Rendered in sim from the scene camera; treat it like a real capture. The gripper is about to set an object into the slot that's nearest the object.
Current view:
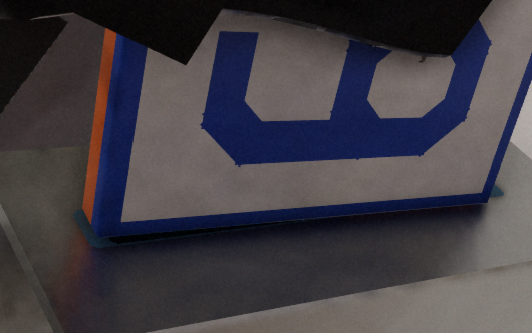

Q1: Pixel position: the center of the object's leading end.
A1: [307, 207]
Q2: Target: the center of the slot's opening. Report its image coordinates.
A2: [316, 201]
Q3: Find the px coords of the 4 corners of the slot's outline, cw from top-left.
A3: [92, 210], [466, 170], [493, 195], [113, 244]
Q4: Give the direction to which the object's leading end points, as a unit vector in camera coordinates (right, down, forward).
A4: [-0.28, 0.83, 0.48]
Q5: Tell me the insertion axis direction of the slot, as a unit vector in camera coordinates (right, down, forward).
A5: [-0.28, 0.83, 0.49]
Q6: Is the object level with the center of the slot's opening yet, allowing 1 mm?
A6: yes
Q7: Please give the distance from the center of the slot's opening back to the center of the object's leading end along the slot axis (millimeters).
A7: 0 mm
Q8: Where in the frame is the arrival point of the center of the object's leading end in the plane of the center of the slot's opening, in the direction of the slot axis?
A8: [307, 208]
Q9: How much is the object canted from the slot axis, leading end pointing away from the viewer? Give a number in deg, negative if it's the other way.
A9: -0.5
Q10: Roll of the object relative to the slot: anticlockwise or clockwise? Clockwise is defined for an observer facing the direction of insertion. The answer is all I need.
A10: clockwise
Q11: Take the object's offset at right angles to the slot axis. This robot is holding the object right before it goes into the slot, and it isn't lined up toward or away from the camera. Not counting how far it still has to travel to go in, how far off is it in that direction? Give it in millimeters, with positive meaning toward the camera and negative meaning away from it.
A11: +3 mm
